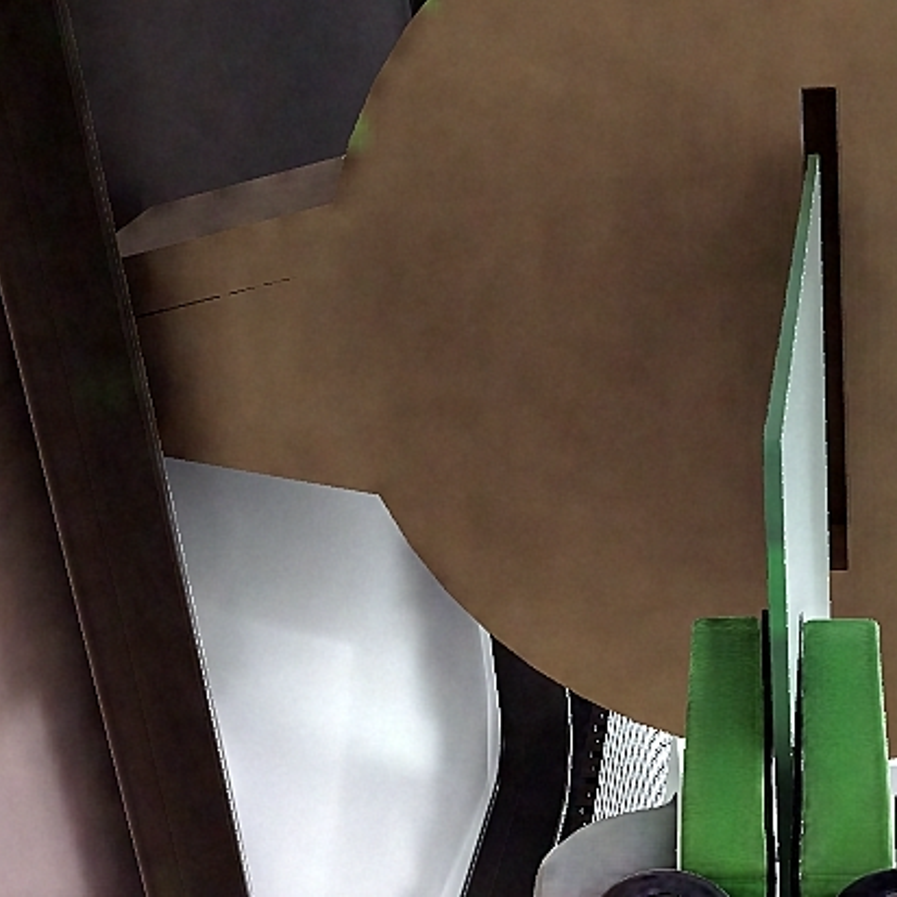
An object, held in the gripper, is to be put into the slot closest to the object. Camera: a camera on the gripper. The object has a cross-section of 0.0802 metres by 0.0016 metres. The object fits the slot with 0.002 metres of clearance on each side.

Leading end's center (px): x=820, y=401
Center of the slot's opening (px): x=825, y=344
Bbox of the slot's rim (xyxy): [798, 86, 848, 570]
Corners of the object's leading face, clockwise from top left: x=808, y=154, x=819, y=154, x=830, y=623, x=820, y=623
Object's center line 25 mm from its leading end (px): x=815, y=459
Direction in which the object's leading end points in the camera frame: [0.12, -0.33, 0.94]
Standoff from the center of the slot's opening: 5.6 mm
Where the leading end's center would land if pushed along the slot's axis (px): x=820, y=386
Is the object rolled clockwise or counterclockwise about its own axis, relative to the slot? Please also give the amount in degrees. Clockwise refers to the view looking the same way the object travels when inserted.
0.3° clockwise
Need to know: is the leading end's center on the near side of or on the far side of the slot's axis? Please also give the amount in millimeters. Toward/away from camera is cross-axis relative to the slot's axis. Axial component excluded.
7.5 mm to the far side
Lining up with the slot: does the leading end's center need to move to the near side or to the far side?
Near side
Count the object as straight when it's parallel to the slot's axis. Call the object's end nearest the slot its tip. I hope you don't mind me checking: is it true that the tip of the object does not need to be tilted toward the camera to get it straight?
No
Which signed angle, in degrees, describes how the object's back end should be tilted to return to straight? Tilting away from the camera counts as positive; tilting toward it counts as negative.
+4.4°
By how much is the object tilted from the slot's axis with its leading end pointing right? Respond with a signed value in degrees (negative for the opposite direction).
0.8
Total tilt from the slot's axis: 4.5°
